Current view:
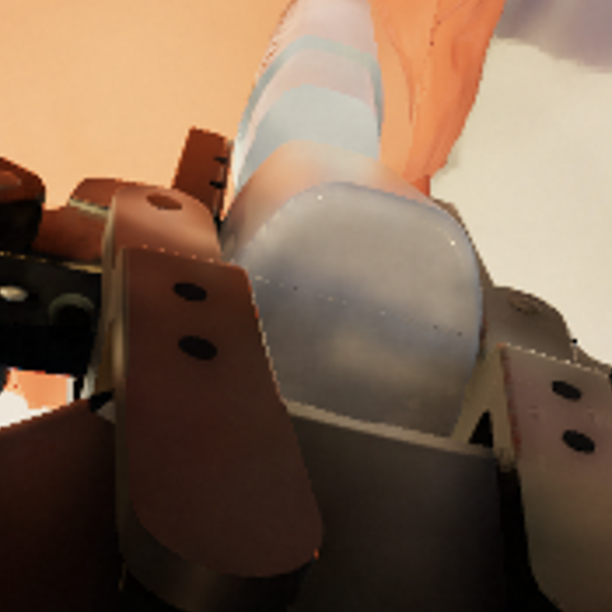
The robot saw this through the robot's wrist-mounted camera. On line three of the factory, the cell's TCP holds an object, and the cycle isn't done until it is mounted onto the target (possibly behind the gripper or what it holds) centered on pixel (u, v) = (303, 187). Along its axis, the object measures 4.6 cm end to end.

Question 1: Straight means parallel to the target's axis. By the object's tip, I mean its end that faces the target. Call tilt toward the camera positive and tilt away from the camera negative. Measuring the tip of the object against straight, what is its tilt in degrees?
-14.5°
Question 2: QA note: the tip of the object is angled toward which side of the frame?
Left
